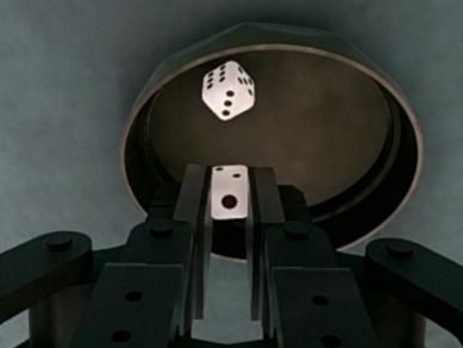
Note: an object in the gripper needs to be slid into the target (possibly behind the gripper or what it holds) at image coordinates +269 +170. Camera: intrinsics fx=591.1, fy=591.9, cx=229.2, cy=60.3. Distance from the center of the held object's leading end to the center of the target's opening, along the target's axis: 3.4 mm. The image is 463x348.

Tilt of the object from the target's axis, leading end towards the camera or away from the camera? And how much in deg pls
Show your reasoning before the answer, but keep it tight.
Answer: Leading end at [229, 182]
10 mm back along its center line: [229, 199]
If it were straight, that would be at [229, 210]
The difference has a component of 9.2 px towards the camera
At about 2.67 px/mm, that's 9.2 / 2.67 = 3.4 mm
Its rear end leans asin(3.4 / 10) = 20° that way, so its leading end points away from the camera
So: Away, 20°
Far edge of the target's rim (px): [268, 262]
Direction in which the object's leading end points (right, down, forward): [0.01, -0.25, 0.97]
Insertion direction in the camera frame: [0.02, -0.57, 0.82]
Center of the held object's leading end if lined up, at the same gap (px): [270, 179]
